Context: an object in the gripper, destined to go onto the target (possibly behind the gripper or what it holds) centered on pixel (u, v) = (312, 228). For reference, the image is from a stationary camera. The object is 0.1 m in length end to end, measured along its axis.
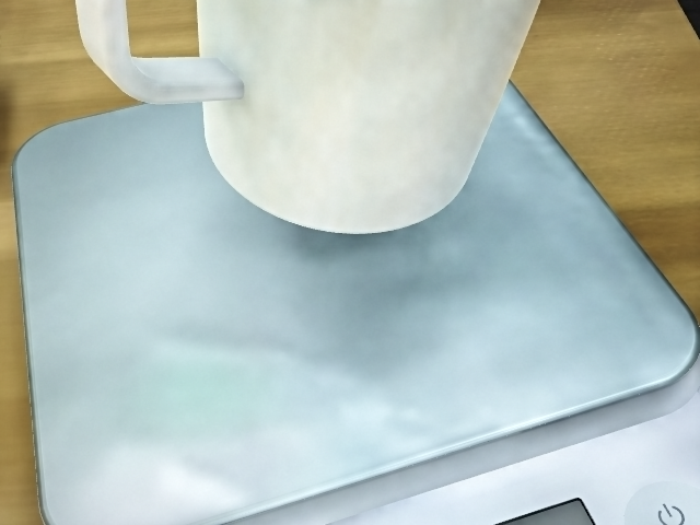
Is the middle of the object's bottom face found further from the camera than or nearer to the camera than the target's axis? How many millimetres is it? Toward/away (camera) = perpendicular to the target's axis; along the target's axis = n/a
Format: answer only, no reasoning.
1.7 mm further
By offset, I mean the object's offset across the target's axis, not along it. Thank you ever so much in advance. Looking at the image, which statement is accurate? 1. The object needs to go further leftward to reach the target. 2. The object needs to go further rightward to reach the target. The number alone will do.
1
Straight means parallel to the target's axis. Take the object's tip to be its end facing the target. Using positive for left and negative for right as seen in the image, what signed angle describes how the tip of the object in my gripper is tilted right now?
11°
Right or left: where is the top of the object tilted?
right
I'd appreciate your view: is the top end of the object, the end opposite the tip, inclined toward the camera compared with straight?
Yes
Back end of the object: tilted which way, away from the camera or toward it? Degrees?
Toward the camera, 3°
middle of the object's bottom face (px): (339, 141)
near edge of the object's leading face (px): (350, 237)
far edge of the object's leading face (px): (329, 61)
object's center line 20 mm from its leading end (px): (350, 73)
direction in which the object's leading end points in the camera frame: [-0.14, 0.66, 0.74]
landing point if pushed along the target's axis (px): (346, 220)
